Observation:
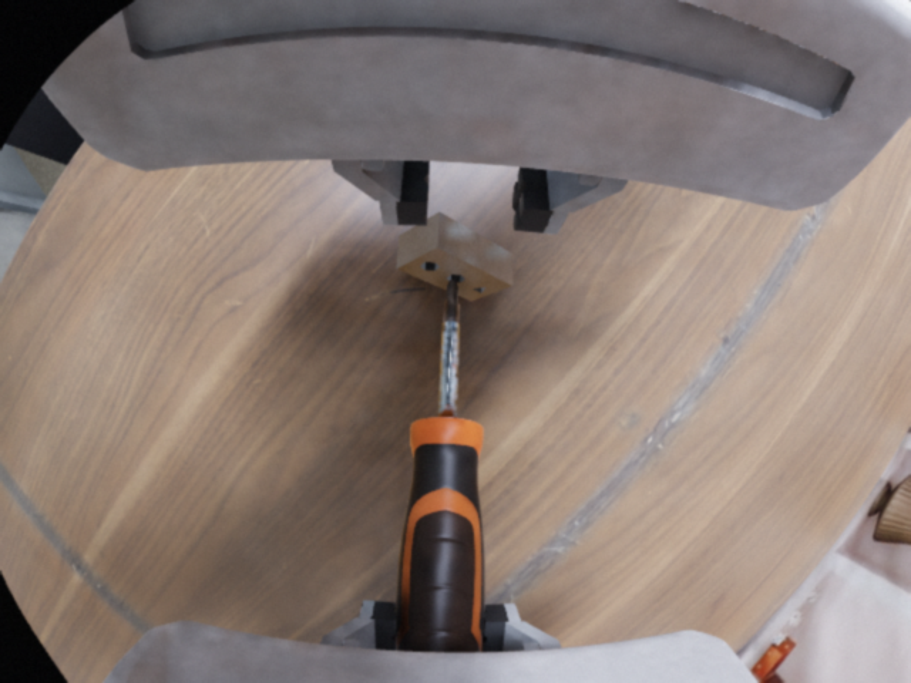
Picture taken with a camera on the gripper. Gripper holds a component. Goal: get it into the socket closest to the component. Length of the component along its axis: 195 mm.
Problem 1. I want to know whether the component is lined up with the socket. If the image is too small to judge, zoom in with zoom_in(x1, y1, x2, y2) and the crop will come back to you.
zoom_in(360, 260, 510, 410)
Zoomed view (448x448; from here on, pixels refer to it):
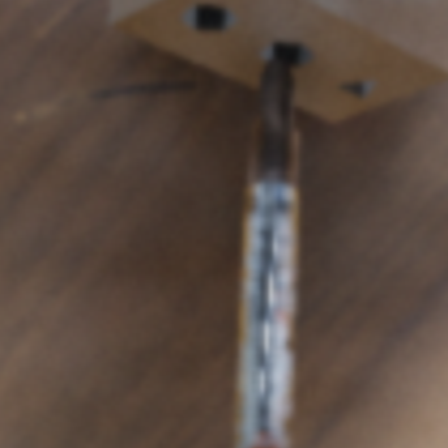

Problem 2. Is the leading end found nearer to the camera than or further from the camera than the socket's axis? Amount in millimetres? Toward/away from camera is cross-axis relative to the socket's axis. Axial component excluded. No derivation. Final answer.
Further, 1.7 mm

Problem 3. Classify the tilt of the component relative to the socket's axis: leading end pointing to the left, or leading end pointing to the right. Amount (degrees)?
Right, 0.3 deg

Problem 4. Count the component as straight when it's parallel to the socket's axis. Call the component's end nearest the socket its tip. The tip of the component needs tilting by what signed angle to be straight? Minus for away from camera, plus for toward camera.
+3.9°

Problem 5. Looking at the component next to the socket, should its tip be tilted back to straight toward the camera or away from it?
Its tip should be tilted back toward the camera.

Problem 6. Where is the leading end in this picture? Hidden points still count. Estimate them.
(277, 59)

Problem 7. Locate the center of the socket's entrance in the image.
(287, 54)

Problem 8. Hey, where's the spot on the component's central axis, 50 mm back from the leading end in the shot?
(267, 344)

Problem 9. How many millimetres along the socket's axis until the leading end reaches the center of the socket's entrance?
0.1 mm

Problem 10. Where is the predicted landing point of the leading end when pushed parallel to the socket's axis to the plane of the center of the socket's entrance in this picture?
(277, 59)

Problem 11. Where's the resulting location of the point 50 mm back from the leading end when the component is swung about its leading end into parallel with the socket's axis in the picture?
(269, 351)

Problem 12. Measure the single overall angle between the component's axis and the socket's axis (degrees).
3.9 deg
